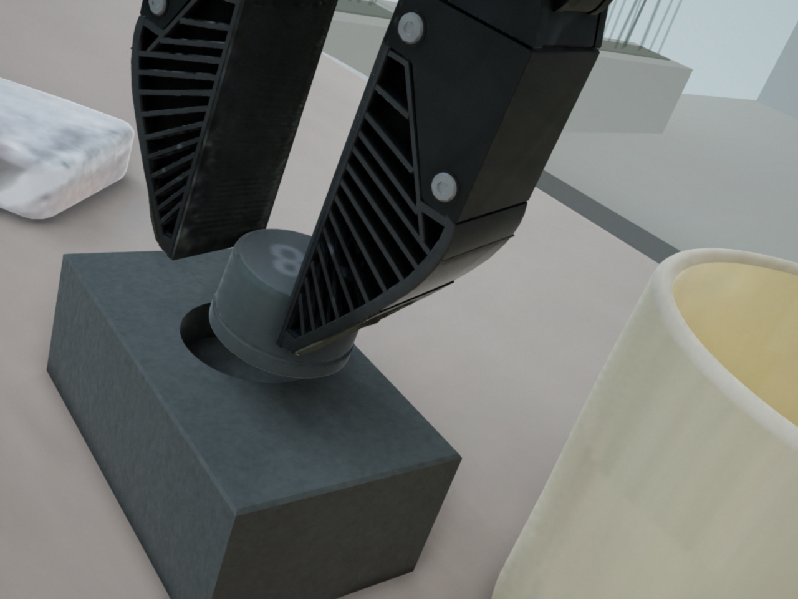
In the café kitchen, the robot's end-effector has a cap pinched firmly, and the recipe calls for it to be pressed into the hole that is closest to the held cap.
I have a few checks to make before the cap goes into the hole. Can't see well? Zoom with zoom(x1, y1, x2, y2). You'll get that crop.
zoom(80, 230, 430, 580)
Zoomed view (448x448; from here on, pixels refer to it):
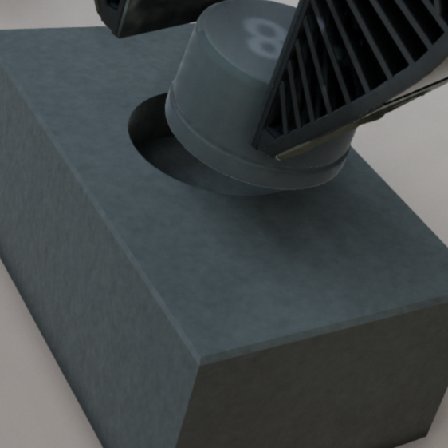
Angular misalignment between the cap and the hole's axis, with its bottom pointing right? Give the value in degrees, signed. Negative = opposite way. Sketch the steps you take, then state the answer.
Bottom at [256, 131]
10 mm back along its center line: [275, 81]
If it were straight, that would be at [270, 79]
The difference has a component of 4.6 px right
At about 6.29 px/mm, that's 4.6 / 6.29 = 0.7 mm
Its rear end leans asin(0.7 / 10) = 4° that way, so its bottom points left
Answer: -4
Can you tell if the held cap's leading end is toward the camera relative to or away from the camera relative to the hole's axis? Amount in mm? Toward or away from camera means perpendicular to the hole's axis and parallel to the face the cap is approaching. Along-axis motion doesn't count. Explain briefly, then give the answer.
Bottom at [256, 131], hole at [221, 140]
Gap along the axis ≈ 9.9 mm
Pushed straight in, it lands at [242, 180]
Its miss has a component of 33.5 px toward the camera
Scale that way ≈ 3.15 px/mm
Offset = 33.5 / 3.15 = 10.6 mm
Answer: Toward, 10.6 mm
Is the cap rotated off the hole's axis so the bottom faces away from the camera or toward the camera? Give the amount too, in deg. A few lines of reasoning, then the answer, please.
If it were straight, the cap would be seen about 59° from end-on
It's seen about 58° from end-on
Its rear end leans 59 - 58 = 1° toward the camera, so its bottom points away from the camera
Answer: Away, 1°
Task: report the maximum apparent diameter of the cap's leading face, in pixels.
188 px
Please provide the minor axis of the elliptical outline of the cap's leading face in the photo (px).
100 px
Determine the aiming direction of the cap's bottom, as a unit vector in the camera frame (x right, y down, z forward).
[-0.37, 0.81, 0.46]
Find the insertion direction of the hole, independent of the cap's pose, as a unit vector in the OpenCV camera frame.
[-0.30, 0.84, 0.44]
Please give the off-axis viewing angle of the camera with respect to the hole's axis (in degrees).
58°
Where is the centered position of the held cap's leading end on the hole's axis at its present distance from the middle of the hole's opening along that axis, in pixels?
[234, 92]
